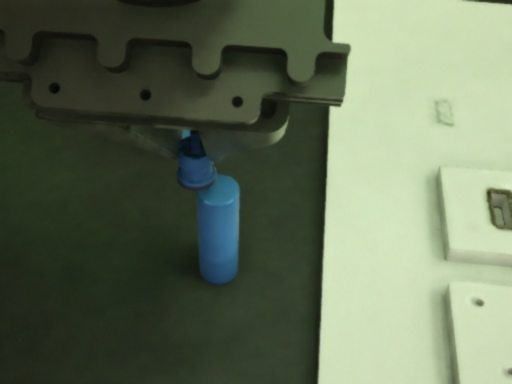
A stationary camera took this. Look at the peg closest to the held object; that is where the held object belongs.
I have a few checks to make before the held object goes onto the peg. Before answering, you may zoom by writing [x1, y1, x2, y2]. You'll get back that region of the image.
[110, 90, 260, 240]
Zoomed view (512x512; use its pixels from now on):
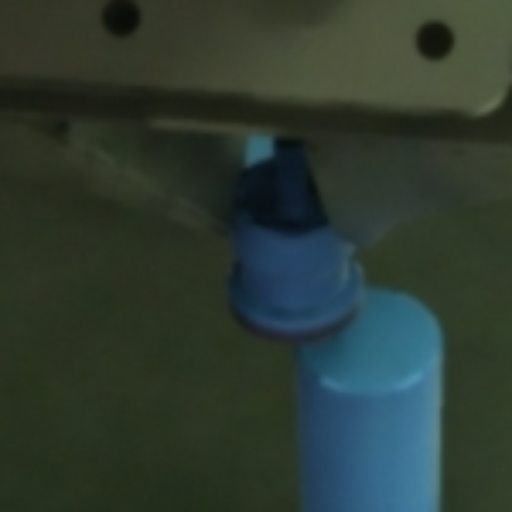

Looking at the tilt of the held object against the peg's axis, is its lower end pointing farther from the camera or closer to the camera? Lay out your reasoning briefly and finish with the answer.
Lower end at (296, 300)
20 mm back along its center line: (291, 154)
If it were straight, that would be at (290, 160)
The difference has a component of 6.3 px farther from the camera
At about 6.65 px/mm, that's 6.3 / 6.65 = 0.9 mm
Its tail end leans asin(0.9 / 20) = 3° that way, so its lower end points closer to the camera
Answer: closer

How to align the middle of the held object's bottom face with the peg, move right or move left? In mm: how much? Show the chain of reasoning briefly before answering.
Lower end at (296, 300), peg at (368, 337)
Gap along the axis ≈ 4.7 mm
Pushed straight on, it lands at (297, 331)
Its miss has a component of 70.7 px left
Scale that way ≈ 9.29 px/mm
Offset = 70.7 / 9.29 = 7.6 mm
Answer: right, 7.6 mm

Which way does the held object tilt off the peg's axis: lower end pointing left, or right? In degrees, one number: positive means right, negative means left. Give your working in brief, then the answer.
Lower end at (296, 300)
20 mm back along its center line: (291, 154)
If it were straight, that would be at (290, 160)
The difference has a component of 1.5 px right
At about 9.97 px/mm, that's 1.5 / 9.97 = 0.2 mm
Its tail end leans asin(0.2 / 20) = 1° that way, so its lower end points left
Answer: -1
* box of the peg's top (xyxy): [293, 285, 441, 391]
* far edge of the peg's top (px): (366, 284)
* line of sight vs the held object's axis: 47 degrees
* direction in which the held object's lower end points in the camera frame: [-0.04, 0.72, 0.69]
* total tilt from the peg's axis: 3 degrees
